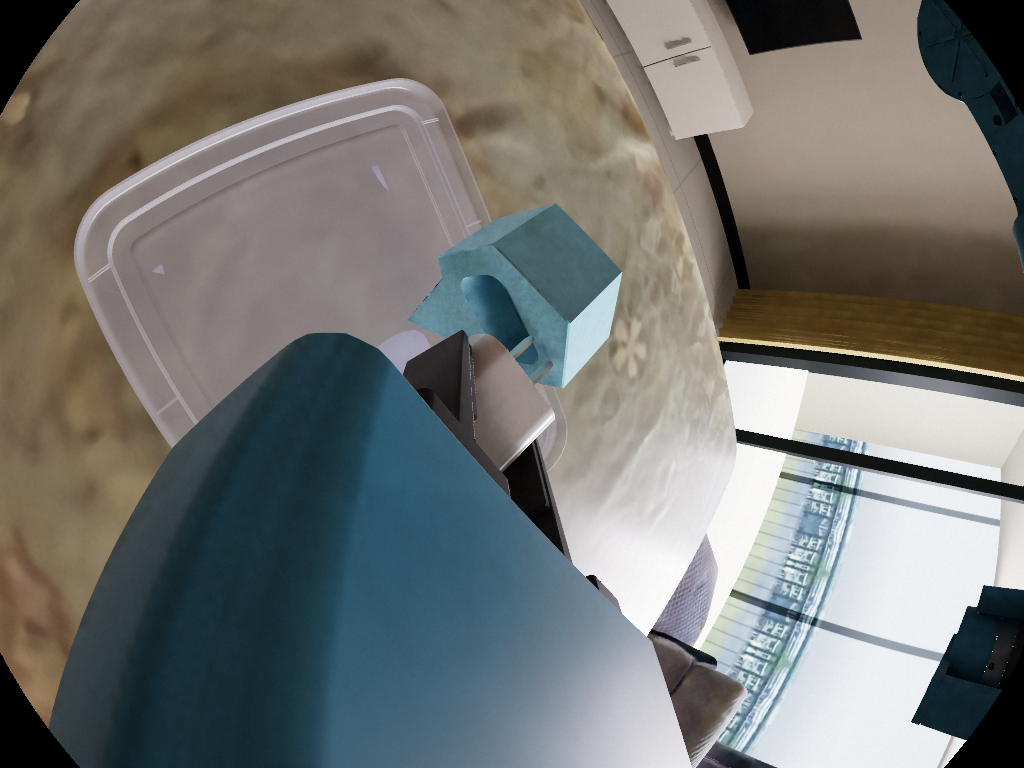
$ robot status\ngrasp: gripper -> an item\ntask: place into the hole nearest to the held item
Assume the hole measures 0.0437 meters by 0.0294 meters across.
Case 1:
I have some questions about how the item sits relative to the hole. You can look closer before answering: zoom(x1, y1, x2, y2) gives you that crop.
zoom(310, 190, 640, 520)
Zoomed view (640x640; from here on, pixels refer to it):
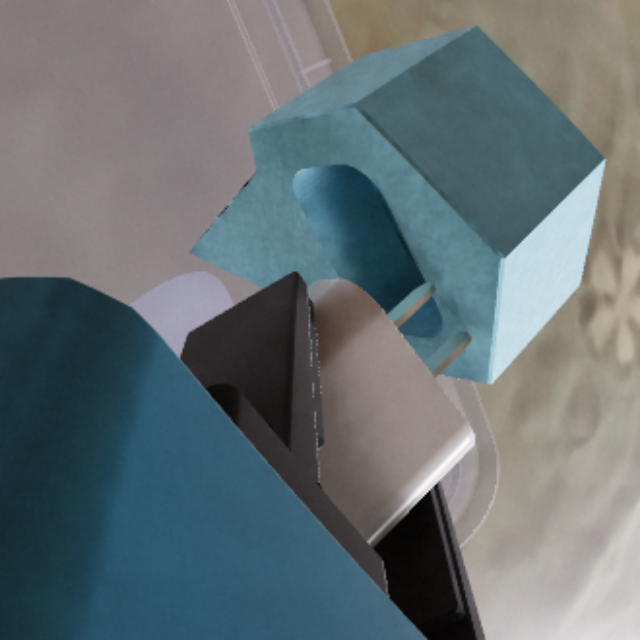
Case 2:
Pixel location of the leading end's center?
(449, 309)
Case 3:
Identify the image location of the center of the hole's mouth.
(366, 255)
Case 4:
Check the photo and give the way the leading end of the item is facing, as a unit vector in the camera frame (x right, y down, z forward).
[0.70, -0.67, 0.26]
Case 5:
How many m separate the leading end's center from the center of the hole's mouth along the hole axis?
0.0013 m
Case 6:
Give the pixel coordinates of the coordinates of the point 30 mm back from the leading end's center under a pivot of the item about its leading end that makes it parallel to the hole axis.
(350, 407)
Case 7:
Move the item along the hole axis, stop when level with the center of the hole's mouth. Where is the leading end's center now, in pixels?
(453, 305)
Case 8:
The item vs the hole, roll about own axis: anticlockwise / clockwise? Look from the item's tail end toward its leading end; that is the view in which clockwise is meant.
Anticlockwise
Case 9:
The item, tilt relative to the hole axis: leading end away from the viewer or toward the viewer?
Toward
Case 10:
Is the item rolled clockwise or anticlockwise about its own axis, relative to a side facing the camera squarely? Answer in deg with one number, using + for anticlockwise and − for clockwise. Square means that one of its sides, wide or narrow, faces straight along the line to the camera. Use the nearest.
-20.6
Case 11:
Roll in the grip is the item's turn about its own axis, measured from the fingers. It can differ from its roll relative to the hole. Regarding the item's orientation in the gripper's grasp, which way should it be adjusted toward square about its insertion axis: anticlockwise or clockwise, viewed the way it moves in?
Clockwise
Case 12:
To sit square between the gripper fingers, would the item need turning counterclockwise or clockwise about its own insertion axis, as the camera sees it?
Clockwise
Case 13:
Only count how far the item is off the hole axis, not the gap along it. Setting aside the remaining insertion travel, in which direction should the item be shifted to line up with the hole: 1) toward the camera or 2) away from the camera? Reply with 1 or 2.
2
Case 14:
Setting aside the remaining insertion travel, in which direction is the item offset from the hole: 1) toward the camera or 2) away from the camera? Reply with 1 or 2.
1
